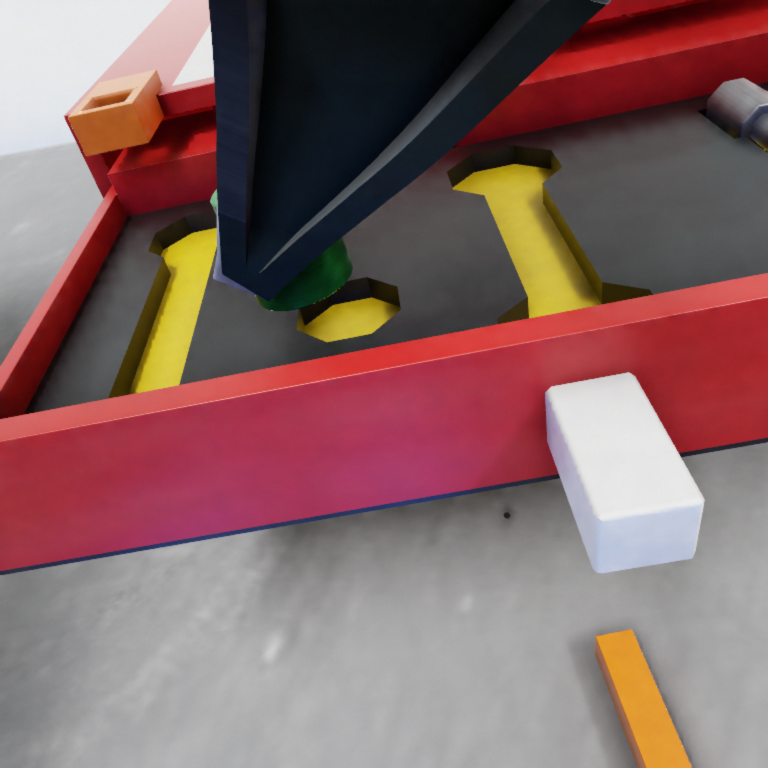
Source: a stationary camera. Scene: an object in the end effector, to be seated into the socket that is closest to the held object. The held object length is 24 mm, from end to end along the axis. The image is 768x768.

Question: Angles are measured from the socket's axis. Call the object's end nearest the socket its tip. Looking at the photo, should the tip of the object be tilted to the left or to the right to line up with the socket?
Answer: To the left.

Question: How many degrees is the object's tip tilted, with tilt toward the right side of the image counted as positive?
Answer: 6°

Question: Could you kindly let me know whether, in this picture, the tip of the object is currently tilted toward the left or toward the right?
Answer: The tip is tilted toward the right.

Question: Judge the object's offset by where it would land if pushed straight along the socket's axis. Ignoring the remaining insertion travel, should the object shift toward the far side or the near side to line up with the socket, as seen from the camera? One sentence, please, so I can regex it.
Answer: It should shift toward the far side.

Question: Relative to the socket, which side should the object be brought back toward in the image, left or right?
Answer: Right

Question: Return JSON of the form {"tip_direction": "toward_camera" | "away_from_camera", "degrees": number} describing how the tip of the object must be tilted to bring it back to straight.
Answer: {"tip_direction": "away_from_camera", "degrees": 4}

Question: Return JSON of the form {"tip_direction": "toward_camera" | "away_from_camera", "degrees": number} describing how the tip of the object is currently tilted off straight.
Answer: {"tip_direction": "toward_camera", "degrees": 4}
